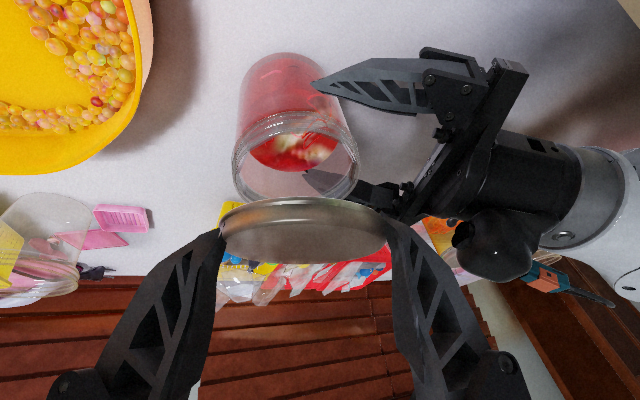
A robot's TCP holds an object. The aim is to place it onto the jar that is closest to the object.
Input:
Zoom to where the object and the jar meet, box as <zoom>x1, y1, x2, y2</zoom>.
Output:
<zoom>120, 40, 370, 290</zoom>
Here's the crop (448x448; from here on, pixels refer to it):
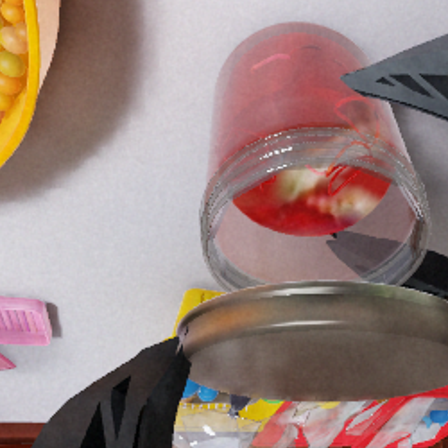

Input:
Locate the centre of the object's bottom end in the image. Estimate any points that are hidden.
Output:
(329, 342)

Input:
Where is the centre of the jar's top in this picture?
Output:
(321, 254)

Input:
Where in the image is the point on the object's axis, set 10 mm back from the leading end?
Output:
(329, 375)

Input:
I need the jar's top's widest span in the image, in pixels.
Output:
232 px

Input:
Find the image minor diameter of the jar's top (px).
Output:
157 px

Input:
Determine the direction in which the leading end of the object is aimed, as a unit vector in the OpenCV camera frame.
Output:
[-0.02, -0.90, 0.43]

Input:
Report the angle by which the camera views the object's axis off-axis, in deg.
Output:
71.9°

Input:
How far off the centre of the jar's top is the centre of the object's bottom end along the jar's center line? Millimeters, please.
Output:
39.7 mm

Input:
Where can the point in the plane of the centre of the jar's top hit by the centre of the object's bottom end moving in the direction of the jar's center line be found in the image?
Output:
(316, 246)

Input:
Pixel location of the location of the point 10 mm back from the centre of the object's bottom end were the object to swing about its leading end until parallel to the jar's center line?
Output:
(333, 373)

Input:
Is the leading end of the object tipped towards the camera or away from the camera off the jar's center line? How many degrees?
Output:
towards, 11.3°

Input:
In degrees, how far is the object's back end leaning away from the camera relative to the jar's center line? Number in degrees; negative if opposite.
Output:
11.3

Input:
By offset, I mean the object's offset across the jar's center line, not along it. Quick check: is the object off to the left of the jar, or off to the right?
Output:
It's off to the left.

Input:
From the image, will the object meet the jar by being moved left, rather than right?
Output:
No

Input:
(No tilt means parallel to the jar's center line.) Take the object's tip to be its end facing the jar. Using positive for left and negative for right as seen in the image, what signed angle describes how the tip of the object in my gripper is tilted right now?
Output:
-7.6°

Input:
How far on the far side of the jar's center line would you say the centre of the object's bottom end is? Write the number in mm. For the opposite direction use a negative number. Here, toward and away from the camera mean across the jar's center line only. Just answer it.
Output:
-4.7
